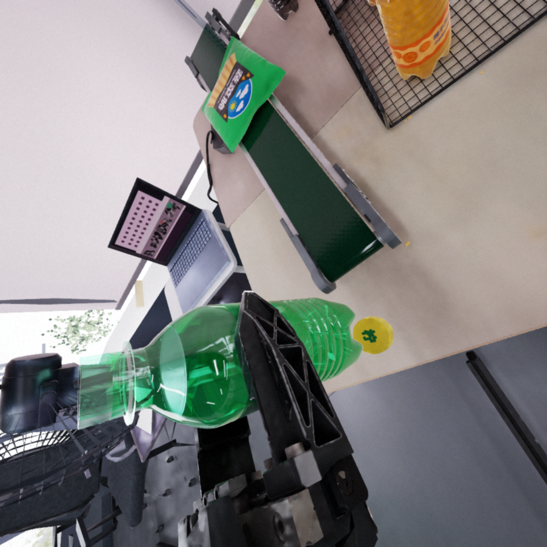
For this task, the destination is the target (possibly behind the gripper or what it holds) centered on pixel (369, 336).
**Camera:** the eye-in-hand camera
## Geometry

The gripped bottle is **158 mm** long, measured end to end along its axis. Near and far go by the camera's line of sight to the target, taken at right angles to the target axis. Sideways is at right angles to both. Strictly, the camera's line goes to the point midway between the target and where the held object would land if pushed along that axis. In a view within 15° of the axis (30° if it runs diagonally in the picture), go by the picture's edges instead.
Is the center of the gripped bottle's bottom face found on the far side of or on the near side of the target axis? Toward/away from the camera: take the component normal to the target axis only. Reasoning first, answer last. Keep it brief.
Leading end at (333, 333), target at (369, 336)
Gap along the axis ≈ 21.7 mm
Pushed straight on, it lands at (345, 329)
Its miss has a component of 19.9 px to the far side
Scale that way ≈ 1.13 px/mm
Offset = 19.9 / 1.13 = 17.6 mm
So: Far side
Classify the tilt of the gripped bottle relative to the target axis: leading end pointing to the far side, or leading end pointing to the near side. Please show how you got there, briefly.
If it were straight, the gripped bottle would be seen about 27° from end-on
It's seen about 37° from end-on
Its rear end leans 37 - 27 = 10° to the far side, so its leading end points to the near side
So: Near side
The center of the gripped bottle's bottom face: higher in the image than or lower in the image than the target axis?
Higher
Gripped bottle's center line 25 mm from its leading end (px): (313, 337)
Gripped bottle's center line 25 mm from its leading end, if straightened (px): (318, 337)
